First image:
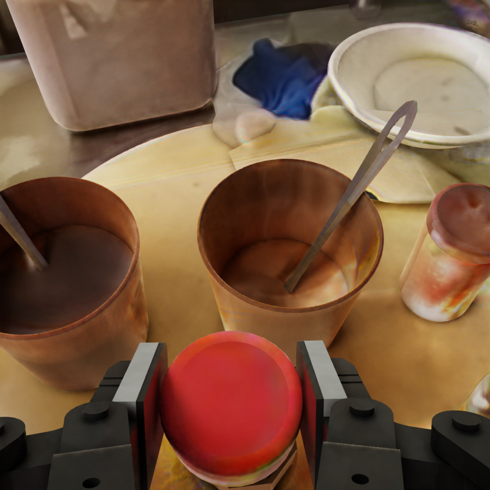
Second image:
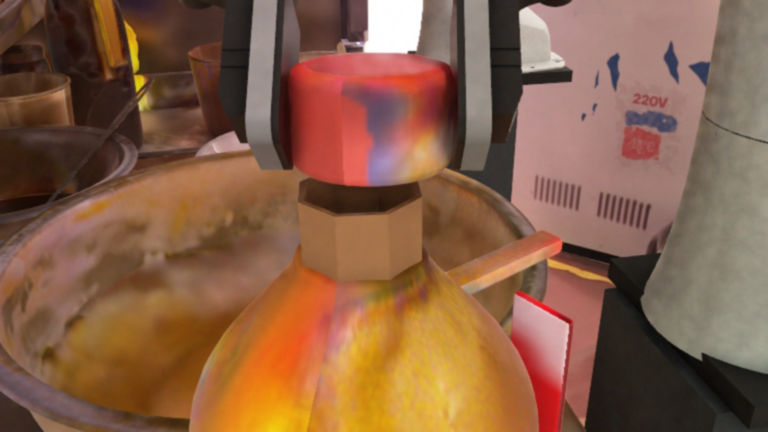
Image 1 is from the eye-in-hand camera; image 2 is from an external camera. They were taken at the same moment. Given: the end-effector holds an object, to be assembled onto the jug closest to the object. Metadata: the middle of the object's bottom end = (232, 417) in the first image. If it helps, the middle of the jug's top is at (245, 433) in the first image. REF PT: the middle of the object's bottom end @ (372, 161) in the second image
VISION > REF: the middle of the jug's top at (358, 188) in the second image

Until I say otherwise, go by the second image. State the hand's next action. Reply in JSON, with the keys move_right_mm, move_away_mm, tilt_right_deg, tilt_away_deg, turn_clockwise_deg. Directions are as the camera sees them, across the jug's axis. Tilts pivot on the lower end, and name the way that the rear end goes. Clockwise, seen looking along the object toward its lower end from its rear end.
{"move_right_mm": -3.2, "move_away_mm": 2.5, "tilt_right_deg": 0, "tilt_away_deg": -4, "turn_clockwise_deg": 0}
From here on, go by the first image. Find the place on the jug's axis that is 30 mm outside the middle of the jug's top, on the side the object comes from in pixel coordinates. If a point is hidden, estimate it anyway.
(245, 398)
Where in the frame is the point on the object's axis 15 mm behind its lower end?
(232, 403)
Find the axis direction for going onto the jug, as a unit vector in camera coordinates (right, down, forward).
[0.00, 0.56, 0.83]
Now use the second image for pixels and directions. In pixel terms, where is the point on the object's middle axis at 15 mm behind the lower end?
(371, 95)
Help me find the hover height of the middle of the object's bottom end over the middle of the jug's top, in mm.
8
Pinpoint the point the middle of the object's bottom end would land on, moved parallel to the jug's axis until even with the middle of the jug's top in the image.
(372, 192)
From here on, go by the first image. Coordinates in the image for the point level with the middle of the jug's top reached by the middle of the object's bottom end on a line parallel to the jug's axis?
(233, 425)
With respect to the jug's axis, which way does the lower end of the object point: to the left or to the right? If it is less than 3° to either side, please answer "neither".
neither
